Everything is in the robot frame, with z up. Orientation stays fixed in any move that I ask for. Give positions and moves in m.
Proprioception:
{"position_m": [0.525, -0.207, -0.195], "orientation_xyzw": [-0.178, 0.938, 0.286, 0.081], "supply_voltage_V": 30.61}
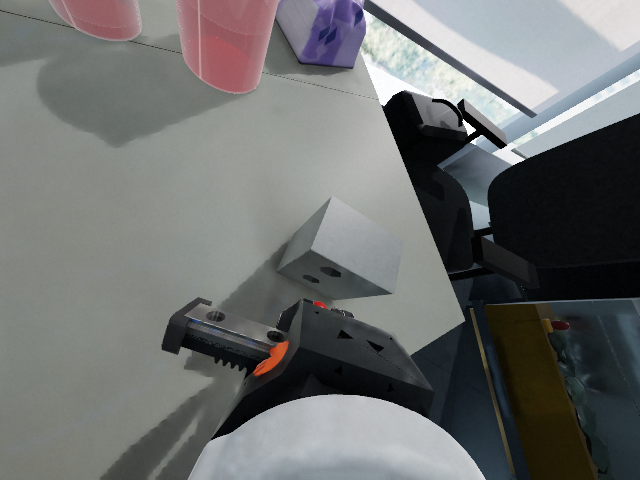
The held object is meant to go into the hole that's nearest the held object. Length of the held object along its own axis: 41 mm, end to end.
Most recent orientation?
[-0.178, 0.938, 0.286, 0.081]
